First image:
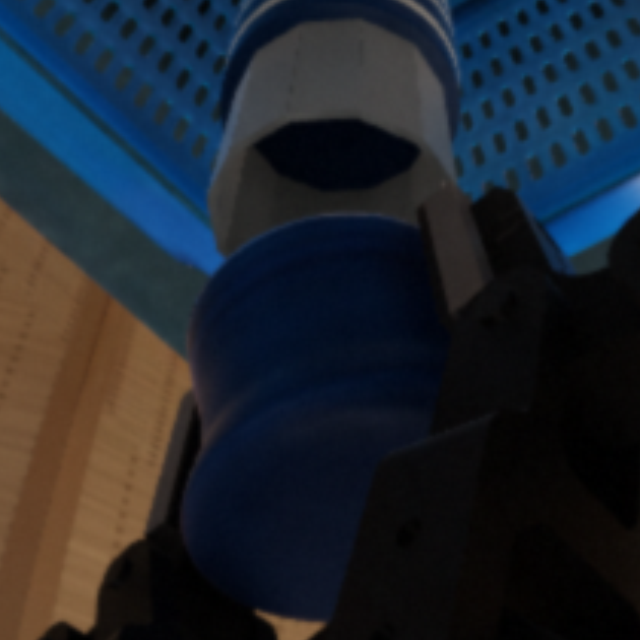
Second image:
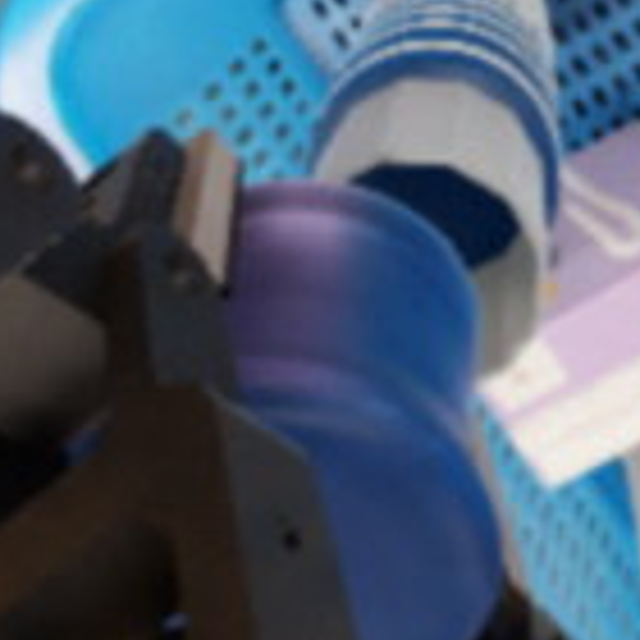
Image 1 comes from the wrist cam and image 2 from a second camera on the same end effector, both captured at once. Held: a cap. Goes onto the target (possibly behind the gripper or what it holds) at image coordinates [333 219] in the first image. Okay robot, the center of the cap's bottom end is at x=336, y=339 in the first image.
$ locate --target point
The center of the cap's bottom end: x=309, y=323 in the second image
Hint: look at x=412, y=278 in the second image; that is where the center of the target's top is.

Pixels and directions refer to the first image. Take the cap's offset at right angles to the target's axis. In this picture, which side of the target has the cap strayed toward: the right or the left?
It has strayed toward the right.
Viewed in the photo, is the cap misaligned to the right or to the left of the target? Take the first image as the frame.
Right
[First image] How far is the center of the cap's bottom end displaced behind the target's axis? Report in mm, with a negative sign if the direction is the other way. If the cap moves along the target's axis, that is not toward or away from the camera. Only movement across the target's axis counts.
13.0
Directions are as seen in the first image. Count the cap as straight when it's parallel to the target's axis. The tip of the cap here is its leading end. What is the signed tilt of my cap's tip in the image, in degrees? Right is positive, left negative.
-10°
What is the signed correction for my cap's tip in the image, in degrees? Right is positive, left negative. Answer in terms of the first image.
10°
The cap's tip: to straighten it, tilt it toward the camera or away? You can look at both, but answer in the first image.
Toward, by 5°.
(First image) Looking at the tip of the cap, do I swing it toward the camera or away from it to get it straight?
Toward
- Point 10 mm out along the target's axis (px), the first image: x=330, y=259
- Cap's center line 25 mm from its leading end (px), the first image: x=363, y=457
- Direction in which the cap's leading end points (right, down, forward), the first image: [-0.17, -0.70, 0.70]
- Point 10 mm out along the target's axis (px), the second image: x=406, y=314
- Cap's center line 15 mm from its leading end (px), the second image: x=293, y=408
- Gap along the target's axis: 13.9 mm
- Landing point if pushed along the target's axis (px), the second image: x=326, y=273
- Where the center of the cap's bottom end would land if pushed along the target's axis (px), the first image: x=338, y=281
